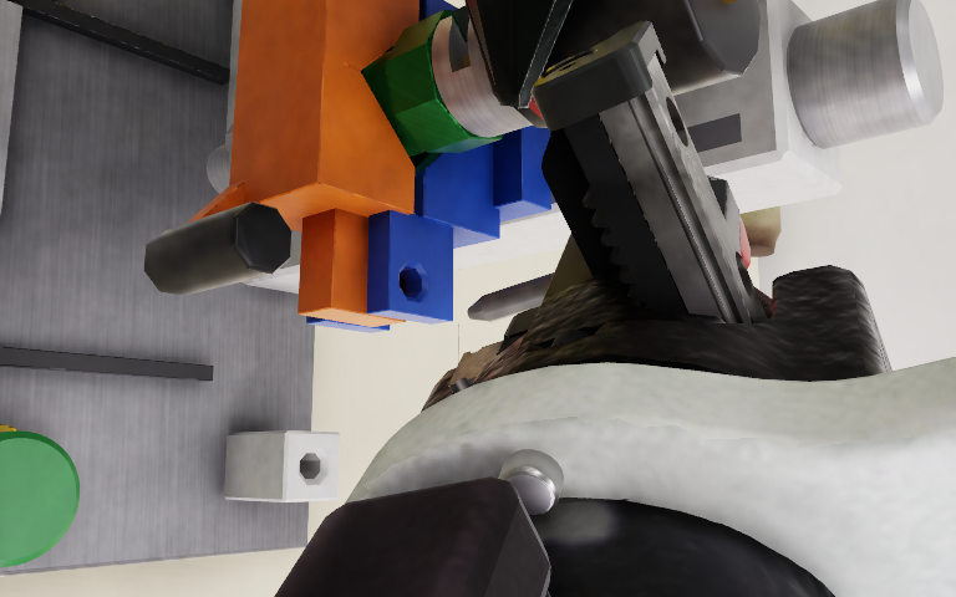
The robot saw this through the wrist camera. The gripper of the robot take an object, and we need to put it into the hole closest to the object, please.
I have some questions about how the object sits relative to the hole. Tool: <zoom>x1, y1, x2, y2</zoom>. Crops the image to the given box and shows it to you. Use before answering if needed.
<zoom>320, 190, 550, 420</zoom>
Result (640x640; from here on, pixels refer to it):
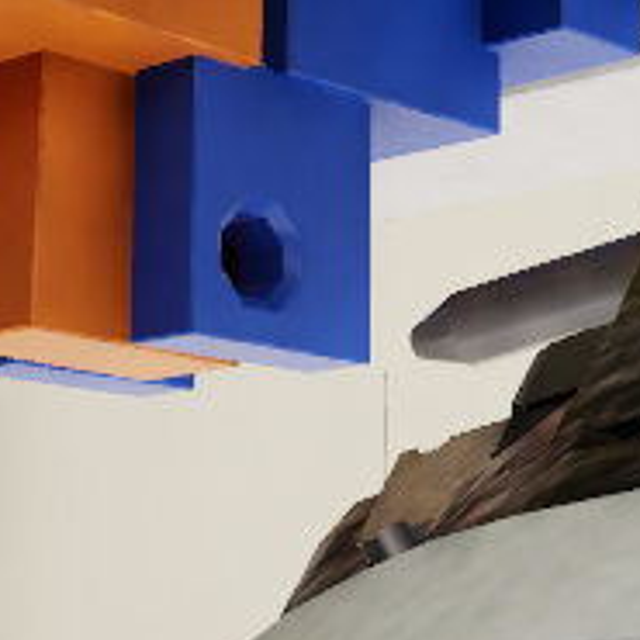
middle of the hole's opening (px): (261, 254)
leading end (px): (415, 345)
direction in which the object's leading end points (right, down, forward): [-0.86, 0.28, 0.44]
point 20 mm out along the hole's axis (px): (435, 220)
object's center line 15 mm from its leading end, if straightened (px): (556, 324)
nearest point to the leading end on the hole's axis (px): (381, 230)
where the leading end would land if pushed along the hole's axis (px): (294, 363)
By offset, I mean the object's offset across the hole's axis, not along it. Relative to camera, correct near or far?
Near
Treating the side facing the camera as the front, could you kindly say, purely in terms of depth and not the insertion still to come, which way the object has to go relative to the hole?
Toward the front
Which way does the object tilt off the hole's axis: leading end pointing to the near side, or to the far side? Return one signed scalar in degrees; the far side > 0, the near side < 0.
-14.5
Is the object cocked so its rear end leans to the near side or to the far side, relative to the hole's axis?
far side
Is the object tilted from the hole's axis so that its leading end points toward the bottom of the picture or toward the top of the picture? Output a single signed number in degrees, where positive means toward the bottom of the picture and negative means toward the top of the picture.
7.6
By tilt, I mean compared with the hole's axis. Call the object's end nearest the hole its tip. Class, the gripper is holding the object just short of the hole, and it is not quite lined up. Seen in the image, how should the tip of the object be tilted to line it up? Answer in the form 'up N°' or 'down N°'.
up 7.6°
